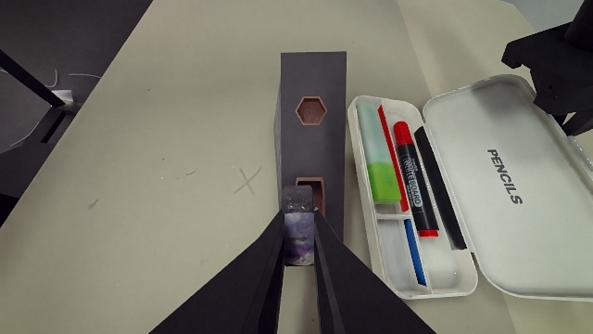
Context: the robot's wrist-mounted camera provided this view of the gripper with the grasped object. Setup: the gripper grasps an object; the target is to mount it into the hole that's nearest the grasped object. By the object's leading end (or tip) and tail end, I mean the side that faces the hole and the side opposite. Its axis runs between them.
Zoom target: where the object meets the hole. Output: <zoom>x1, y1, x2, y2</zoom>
<zoom>240, 140, 360, 260</zoom>
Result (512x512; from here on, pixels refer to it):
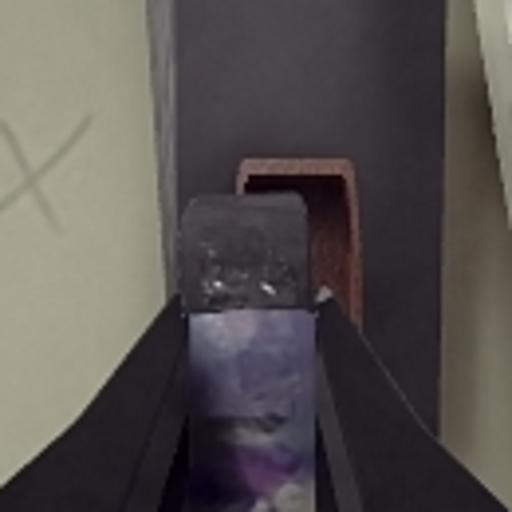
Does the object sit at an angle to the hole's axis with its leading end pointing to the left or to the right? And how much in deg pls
0°
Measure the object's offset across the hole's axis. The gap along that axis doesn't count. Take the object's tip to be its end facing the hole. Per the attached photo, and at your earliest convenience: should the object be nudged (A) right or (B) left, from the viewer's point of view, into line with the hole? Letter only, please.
A
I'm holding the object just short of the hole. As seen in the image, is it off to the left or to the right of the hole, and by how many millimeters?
To the left, 6.7 mm
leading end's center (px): [255, 339]
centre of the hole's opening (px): [300, 304]
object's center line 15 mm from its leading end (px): [253, 382]
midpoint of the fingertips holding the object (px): [254, 329]
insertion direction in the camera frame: [0.04, -0.07, 1.00]
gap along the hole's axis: 18.9 mm
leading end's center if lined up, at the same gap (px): [304, 345]
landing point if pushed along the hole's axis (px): [258, 298]
